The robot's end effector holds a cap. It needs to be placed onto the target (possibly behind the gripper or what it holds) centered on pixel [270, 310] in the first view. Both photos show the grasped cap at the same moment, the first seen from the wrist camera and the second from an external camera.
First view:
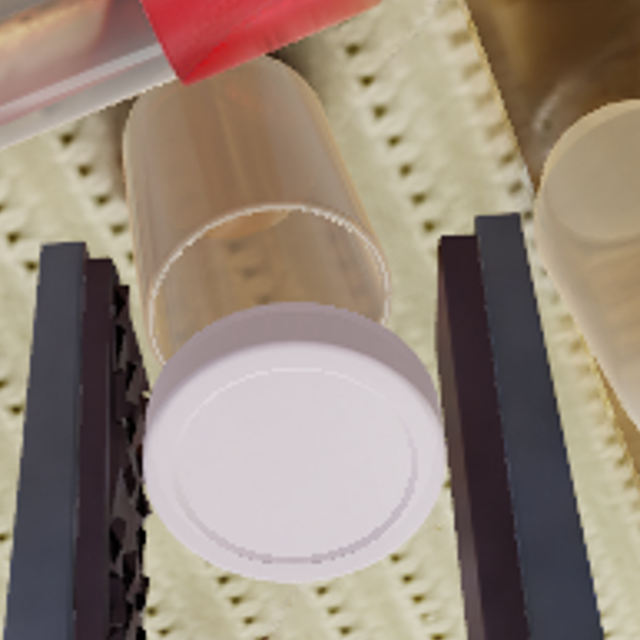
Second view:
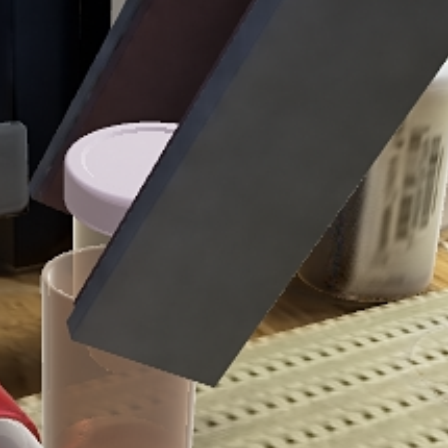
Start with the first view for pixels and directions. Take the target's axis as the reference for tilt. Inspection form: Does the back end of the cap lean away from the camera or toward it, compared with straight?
The back end leans 4° toward the camera.
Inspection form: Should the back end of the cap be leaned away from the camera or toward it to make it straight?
The back end should be leaned 4° away from the camera.
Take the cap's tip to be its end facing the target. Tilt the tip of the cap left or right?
Left
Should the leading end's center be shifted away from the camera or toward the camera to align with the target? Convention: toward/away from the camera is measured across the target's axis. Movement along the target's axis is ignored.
toward
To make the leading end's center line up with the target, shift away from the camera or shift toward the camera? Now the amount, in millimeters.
4.1 mm toward
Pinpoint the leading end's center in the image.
(293, 425)
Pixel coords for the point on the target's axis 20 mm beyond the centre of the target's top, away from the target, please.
(312, 462)
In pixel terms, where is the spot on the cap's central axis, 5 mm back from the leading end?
(293, 464)
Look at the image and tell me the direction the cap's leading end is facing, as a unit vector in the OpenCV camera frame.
[0.00, -0.48, 0.88]
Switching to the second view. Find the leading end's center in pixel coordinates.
(154, 197)
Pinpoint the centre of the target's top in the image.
(121, 273)
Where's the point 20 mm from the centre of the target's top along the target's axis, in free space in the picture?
(125, 127)
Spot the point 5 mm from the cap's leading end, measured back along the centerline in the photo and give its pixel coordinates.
(155, 163)
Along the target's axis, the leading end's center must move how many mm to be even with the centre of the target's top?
10.4 mm
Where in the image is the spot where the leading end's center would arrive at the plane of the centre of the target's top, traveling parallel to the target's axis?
(152, 271)
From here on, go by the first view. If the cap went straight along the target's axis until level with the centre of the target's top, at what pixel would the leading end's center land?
(273, 350)
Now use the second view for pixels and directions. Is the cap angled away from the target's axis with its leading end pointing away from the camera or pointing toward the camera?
away
